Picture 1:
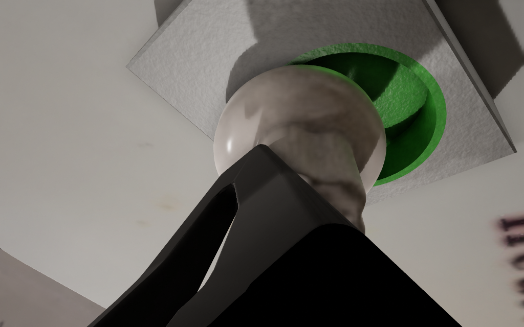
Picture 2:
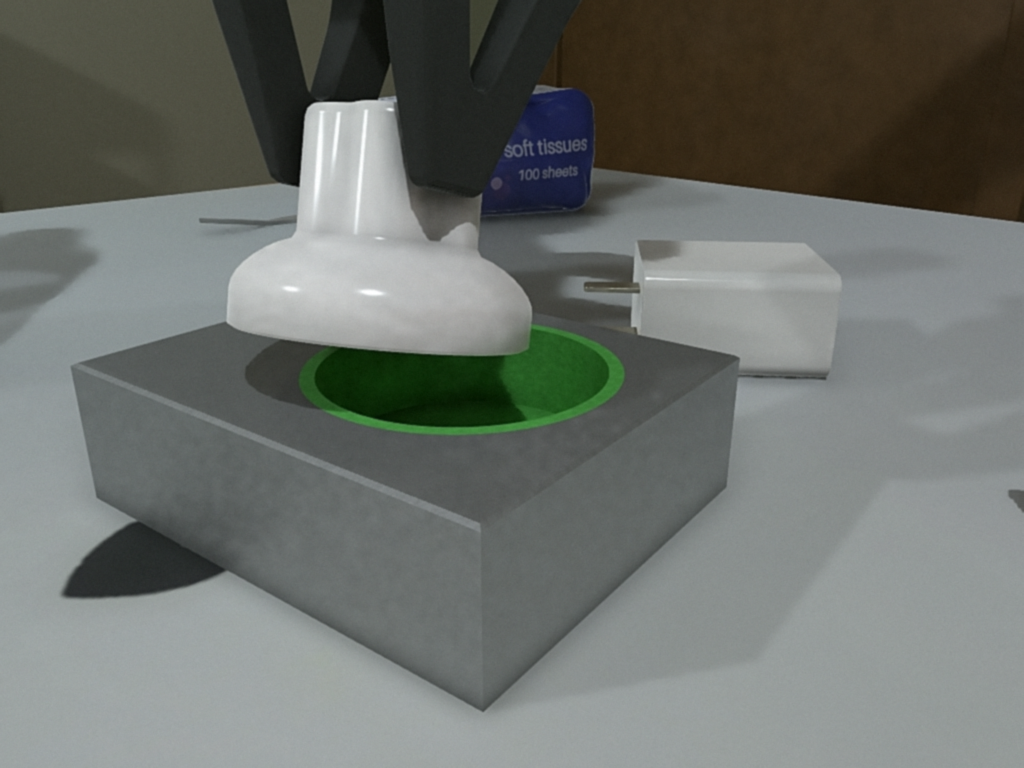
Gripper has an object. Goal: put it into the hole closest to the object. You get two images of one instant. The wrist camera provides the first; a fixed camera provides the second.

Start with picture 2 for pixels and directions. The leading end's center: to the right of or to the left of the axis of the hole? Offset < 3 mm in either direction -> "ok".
Left
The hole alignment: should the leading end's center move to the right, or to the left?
Right
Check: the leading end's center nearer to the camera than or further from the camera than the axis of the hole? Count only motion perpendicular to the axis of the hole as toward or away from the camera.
Nearer
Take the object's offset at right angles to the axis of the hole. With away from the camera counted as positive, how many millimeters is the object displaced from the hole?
-3.2 mm
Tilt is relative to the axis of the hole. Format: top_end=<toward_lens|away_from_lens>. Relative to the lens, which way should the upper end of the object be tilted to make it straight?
top_end=toward_lens
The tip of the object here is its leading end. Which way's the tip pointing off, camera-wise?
Toward the camera.
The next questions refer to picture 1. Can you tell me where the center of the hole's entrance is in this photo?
(345, 128)
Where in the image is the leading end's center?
(297, 144)
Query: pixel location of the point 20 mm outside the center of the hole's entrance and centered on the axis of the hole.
(344, 175)
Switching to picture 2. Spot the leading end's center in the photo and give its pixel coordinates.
(381, 336)
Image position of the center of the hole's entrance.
(463, 367)
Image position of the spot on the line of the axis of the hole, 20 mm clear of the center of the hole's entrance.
(460, 256)
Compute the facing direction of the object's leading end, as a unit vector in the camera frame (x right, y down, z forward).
[-0.10, 0.99, 0.12]
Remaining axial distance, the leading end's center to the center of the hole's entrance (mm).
7.3 mm
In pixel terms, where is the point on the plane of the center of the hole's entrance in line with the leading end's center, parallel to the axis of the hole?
(383, 376)
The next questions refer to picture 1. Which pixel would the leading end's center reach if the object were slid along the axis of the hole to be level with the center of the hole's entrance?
(299, 129)
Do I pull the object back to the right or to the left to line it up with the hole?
right
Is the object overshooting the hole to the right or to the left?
left
